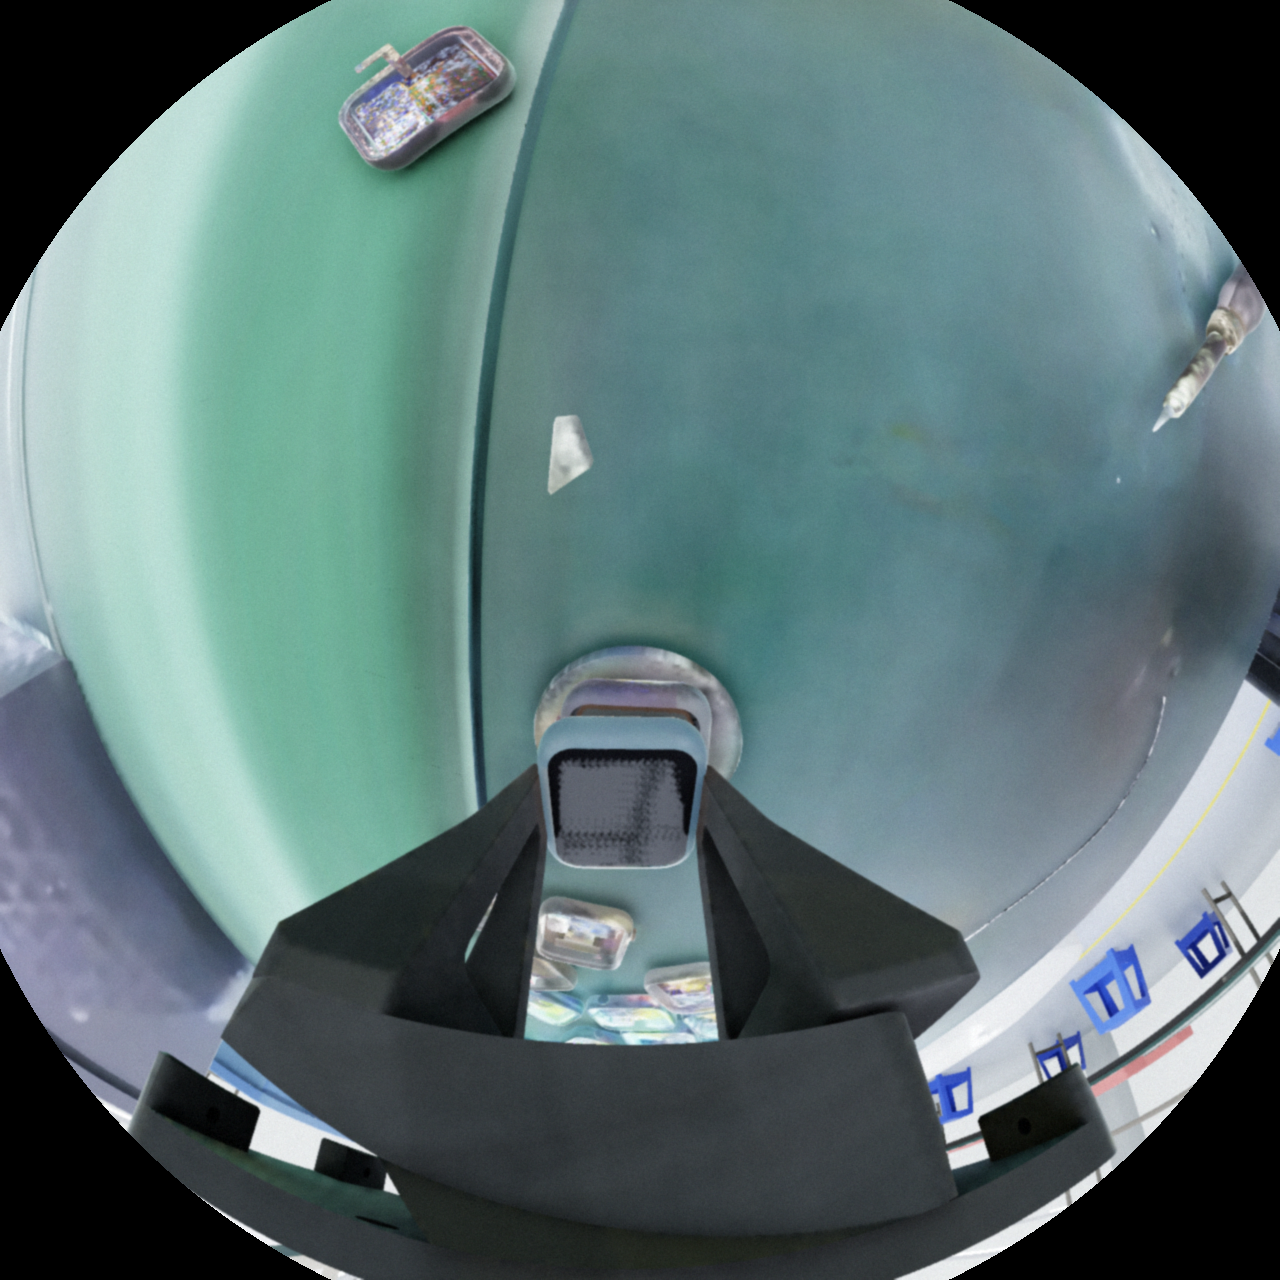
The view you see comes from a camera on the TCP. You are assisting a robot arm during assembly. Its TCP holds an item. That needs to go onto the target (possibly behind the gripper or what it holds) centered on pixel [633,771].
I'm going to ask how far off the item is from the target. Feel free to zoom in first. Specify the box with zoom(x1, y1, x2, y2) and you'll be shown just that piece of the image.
zoom(480, 640, 760, 920)
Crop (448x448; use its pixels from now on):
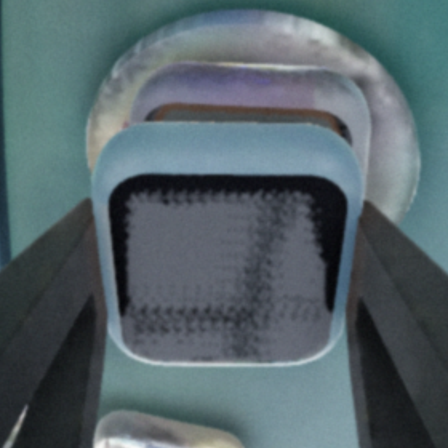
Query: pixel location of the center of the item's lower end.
[226, 238]
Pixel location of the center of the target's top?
[246, 210]
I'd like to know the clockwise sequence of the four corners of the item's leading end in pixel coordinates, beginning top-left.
[93, 116], [362, 119], [333, 329], [115, 329]
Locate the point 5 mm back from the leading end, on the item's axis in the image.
[226, 261]
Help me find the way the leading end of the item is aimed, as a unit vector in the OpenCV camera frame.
[-0.04, -0.42, 0.91]
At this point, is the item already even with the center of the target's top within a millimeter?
no
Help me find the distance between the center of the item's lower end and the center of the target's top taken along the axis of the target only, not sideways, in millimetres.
7.0 mm
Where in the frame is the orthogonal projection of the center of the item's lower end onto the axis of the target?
[241, 240]
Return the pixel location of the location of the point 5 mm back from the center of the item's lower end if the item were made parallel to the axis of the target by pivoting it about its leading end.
[221, 260]
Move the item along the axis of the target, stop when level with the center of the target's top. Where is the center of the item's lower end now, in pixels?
[231, 208]
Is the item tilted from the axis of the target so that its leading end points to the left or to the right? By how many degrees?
left, 8°
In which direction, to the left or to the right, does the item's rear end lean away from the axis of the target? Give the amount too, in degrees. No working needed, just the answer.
right, 8°
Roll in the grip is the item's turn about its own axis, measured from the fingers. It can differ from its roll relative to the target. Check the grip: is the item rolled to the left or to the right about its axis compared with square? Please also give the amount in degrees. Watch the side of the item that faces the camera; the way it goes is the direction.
right, 1°
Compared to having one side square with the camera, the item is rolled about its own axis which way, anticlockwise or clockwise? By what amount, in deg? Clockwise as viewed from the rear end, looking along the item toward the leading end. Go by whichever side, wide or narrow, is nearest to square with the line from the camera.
clockwise, 1°
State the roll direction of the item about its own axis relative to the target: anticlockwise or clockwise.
clockwise
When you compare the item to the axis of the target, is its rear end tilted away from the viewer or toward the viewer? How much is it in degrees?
toward, 1°
